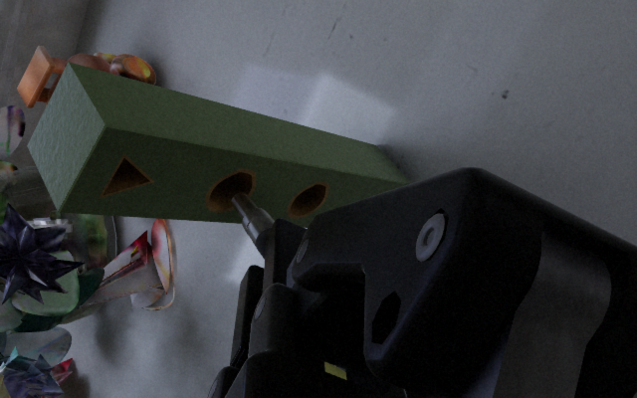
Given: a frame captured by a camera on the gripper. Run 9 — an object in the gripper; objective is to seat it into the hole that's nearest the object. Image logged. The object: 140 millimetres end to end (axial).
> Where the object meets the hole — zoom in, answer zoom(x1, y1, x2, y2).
zoom(160, 130, 290, 260)
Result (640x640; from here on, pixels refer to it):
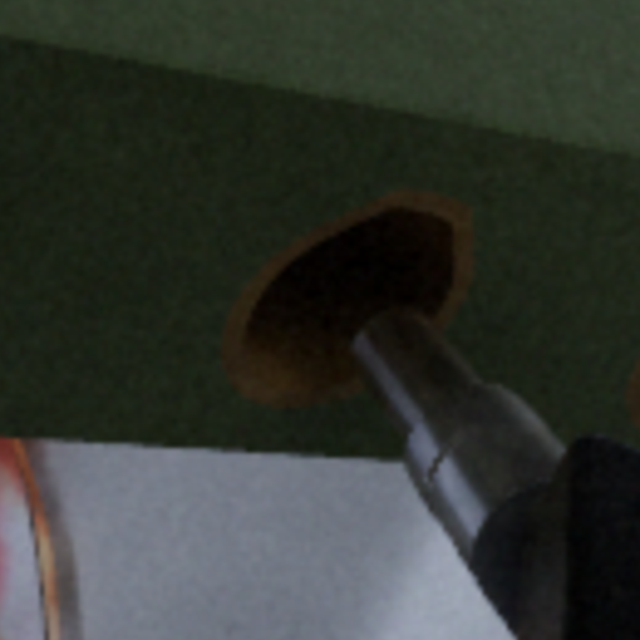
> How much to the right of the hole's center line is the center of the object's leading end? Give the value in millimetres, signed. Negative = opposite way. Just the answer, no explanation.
+0.3
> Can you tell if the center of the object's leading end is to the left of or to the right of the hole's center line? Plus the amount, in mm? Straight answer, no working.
right, 0.3 mm
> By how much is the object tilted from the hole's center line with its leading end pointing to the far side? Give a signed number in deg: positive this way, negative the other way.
+12
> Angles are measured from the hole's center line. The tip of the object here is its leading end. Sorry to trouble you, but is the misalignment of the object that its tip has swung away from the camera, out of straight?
Yes
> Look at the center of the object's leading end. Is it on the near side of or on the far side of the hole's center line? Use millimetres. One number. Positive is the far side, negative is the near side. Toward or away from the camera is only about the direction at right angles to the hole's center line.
+2.1
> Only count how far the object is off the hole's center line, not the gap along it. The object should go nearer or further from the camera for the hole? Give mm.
Nearer, 2.1 mm.
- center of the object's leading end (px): (390, 343)
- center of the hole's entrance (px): (355, 301)
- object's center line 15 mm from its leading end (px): (492, 472)
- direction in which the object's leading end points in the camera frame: [-0.51, -0.54, 0.67]
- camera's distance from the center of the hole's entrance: 19.3 cm
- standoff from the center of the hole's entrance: 2.9 mm
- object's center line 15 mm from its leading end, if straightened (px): (503, 503)
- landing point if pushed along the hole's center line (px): (369, 313)
